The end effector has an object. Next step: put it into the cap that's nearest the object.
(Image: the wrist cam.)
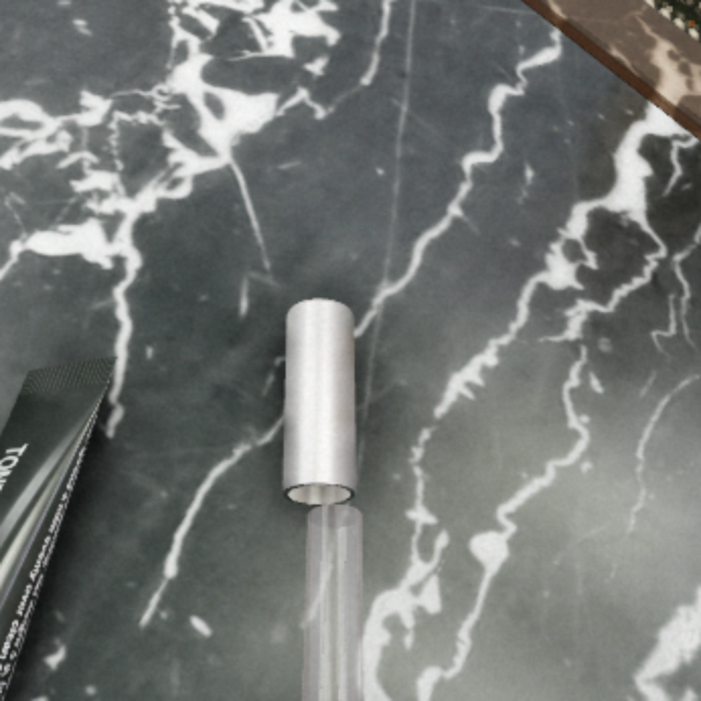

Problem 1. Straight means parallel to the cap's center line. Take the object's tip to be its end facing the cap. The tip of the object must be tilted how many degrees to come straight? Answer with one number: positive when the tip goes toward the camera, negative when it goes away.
+10°

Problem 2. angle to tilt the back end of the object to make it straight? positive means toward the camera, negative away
-10°

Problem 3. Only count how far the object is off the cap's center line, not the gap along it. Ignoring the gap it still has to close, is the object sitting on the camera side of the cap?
No

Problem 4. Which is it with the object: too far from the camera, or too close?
Too far from the camera, 2.4 mm.

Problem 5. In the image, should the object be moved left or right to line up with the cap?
Left

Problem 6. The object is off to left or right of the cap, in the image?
Right
